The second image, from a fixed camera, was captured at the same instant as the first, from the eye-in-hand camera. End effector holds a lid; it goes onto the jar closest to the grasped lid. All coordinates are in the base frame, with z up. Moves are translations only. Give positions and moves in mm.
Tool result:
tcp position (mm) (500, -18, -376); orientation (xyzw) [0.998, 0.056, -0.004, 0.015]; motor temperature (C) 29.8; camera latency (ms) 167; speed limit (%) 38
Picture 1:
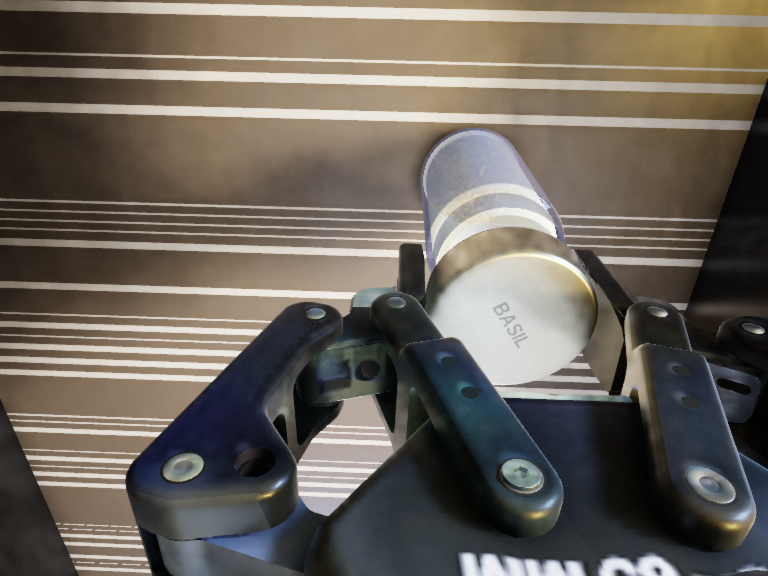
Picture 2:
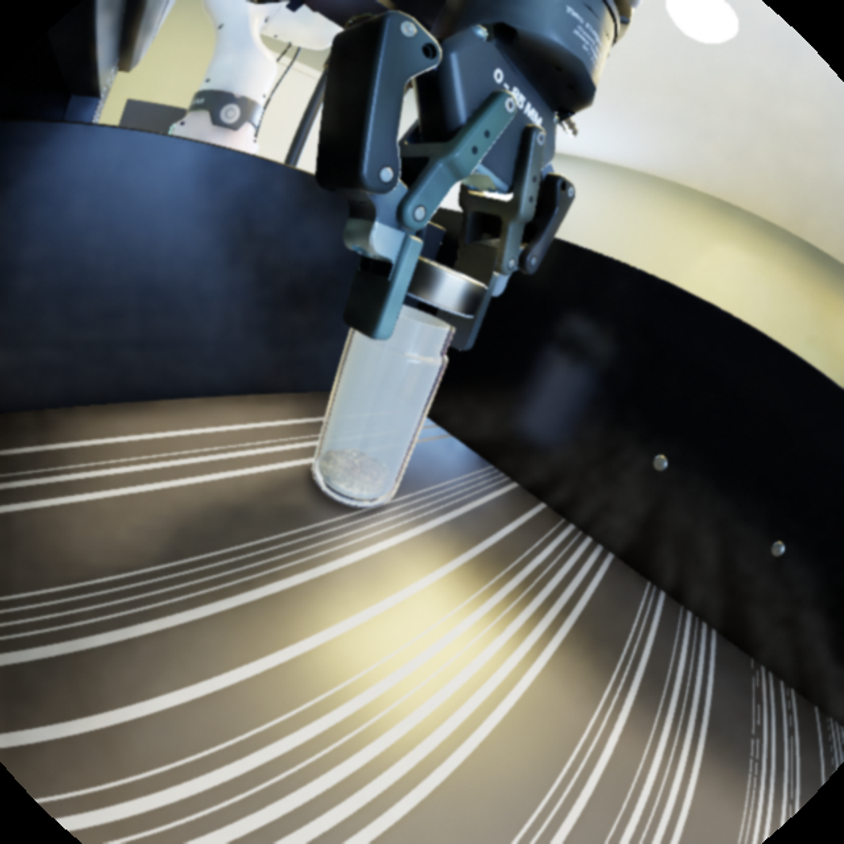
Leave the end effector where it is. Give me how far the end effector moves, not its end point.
(0, 0, 0)
